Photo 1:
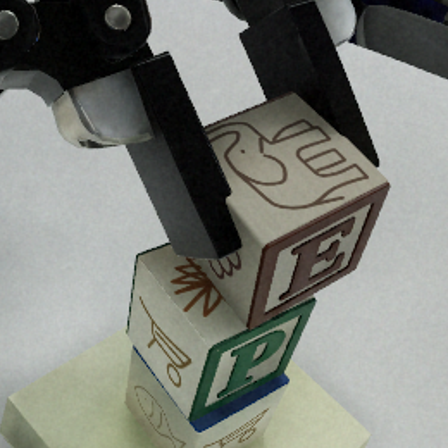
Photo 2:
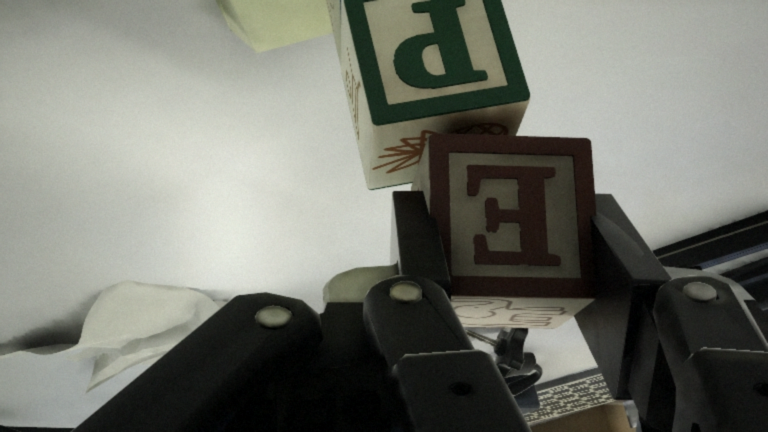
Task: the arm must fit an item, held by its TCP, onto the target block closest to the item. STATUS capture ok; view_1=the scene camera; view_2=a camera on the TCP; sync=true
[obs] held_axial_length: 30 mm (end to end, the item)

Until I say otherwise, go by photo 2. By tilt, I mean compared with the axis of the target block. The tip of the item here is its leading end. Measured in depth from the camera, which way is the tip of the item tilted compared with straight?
Toward the camera

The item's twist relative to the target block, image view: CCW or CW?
CW

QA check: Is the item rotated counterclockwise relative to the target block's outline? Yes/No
No

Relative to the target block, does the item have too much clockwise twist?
Yes.

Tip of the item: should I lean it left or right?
Left.

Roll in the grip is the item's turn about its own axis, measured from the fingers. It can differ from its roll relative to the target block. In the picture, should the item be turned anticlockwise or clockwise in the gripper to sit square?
anticlockwise

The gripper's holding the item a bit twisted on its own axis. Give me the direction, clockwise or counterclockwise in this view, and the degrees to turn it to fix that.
Counterclockwise, 2.3°

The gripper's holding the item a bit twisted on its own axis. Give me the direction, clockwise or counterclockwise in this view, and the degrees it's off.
Clockwise, 2.3°

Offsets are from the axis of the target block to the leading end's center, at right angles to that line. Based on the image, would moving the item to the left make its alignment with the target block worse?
No

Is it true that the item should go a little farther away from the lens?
No
